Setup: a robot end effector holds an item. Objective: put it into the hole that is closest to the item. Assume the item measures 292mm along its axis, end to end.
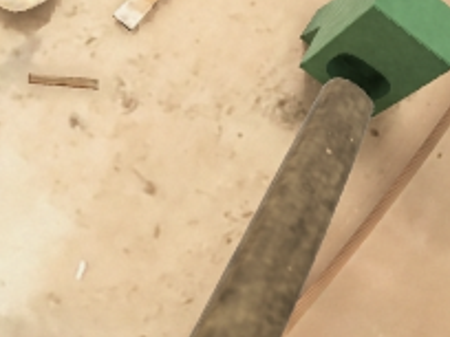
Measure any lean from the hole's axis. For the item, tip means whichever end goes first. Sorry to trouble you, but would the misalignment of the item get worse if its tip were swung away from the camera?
Yes
